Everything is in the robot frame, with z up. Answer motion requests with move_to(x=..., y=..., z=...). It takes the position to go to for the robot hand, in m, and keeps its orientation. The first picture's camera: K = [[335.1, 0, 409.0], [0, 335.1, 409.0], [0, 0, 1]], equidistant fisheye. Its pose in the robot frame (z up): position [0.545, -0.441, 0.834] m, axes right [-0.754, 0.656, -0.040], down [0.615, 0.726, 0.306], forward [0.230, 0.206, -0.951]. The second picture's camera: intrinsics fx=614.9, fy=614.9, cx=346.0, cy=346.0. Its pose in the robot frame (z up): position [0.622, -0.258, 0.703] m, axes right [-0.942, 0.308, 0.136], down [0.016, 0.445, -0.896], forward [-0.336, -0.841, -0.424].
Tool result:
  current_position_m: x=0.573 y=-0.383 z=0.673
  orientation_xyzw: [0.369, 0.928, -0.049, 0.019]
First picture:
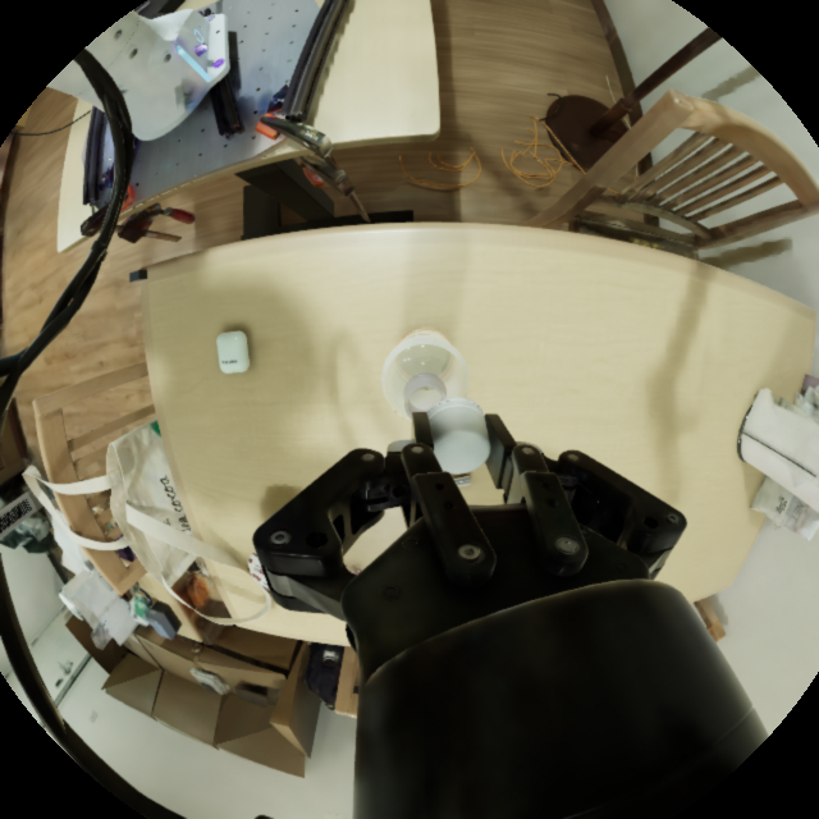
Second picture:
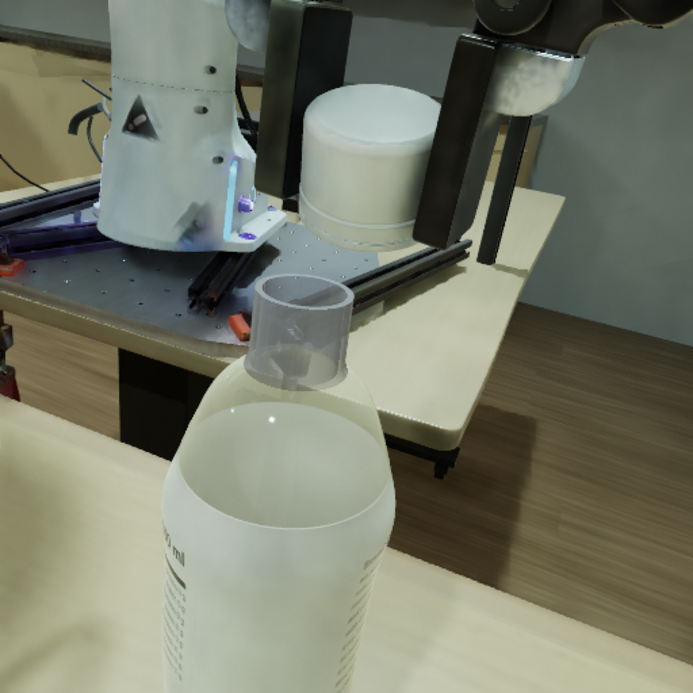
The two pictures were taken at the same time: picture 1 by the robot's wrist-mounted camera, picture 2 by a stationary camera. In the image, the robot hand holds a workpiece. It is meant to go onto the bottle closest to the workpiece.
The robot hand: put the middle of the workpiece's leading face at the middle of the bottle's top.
move_to(x=0.583, y=-0.393, z=0.650)

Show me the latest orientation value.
[0.369, 0.928, -0.049, 0.019]
